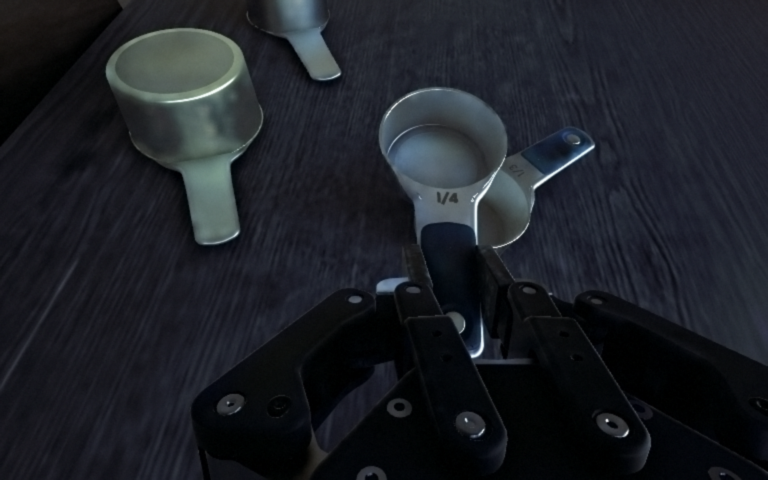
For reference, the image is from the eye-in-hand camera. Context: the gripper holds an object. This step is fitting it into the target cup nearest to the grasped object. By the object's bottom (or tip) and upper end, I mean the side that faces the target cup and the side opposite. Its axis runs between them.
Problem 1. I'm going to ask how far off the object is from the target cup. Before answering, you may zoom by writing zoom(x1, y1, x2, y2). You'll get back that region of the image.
zoom(230, 0, 610, 380)
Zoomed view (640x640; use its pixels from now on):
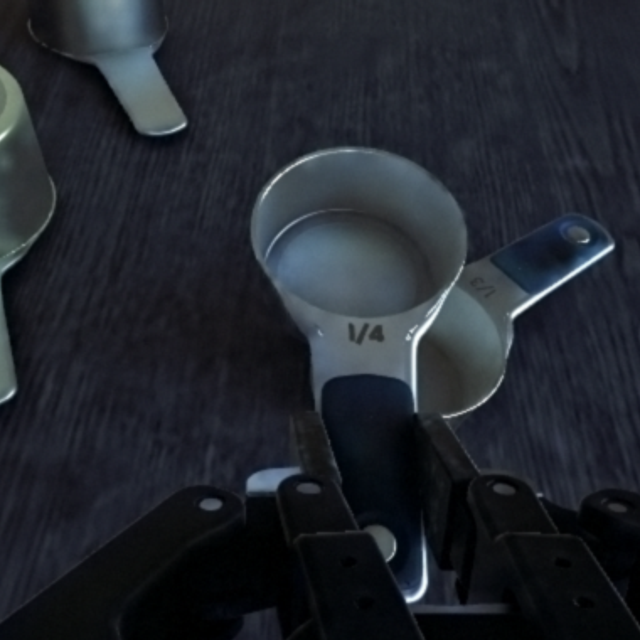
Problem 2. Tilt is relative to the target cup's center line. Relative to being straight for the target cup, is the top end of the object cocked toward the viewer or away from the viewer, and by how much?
Toward the viewer, 10°
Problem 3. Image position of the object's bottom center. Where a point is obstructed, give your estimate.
(346,279)
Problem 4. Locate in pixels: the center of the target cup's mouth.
(409,334)
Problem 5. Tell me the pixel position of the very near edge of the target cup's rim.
(387,407)
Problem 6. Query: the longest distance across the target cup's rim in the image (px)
191
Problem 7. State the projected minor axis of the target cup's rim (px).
141
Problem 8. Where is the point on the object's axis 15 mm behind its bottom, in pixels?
(353,250)
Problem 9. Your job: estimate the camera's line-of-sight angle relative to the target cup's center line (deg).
43
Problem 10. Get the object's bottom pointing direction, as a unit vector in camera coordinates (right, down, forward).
[-0.02, 0.41, 0.91]
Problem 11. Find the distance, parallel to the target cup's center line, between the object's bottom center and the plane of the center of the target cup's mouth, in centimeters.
1.84 cm
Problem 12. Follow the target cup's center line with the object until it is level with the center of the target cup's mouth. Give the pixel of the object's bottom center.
(335,318)
